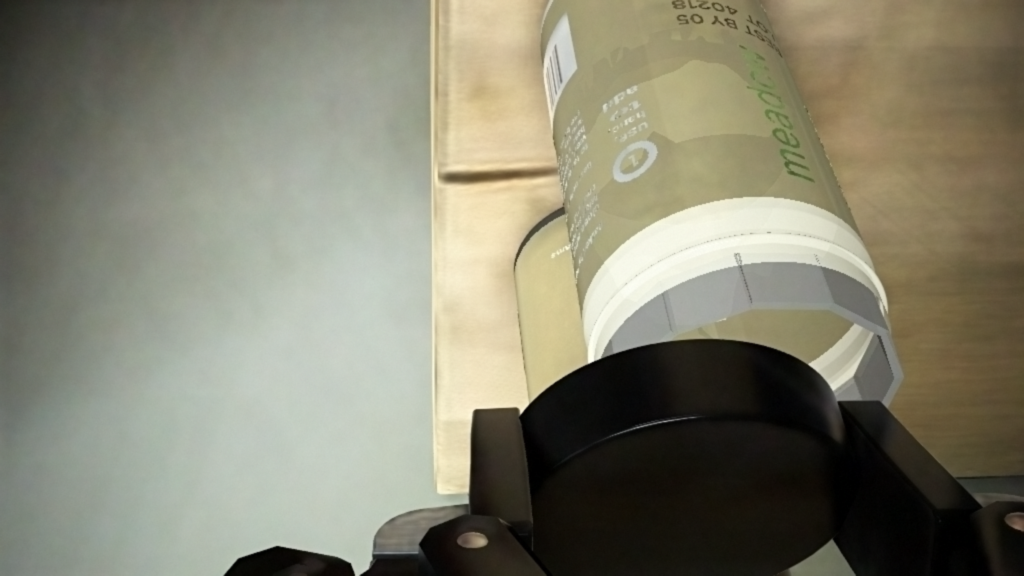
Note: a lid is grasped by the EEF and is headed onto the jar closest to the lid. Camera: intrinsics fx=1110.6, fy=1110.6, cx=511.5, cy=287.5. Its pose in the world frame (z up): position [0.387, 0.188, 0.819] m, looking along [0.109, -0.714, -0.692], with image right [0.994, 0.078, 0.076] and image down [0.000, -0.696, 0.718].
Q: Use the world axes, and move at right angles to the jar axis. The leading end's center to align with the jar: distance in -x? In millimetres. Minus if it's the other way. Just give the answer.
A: -11.6
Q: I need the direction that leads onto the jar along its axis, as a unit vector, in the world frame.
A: [0.00, 0.00, -1.00]
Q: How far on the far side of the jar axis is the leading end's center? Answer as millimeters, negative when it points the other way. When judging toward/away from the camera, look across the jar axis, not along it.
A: 3.0
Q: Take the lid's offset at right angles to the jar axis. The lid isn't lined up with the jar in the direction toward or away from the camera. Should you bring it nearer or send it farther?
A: Nearer
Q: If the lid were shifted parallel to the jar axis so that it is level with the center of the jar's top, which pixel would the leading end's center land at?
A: (668, 432)
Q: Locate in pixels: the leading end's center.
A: (671, 445)
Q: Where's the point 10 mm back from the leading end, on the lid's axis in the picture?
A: (682, 501)
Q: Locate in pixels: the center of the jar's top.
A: (753, 401)
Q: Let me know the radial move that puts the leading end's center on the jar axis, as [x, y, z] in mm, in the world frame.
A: [11.6, 7.4, 0.0]
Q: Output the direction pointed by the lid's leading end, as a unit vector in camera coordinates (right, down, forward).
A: [-0.07, -0.72, 0.69]
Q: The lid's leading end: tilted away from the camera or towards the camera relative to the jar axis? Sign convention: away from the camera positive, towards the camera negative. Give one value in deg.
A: -0.4
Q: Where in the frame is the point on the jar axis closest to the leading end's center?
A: (757, 414)
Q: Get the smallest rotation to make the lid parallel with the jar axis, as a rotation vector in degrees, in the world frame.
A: [-1, 0, 0]
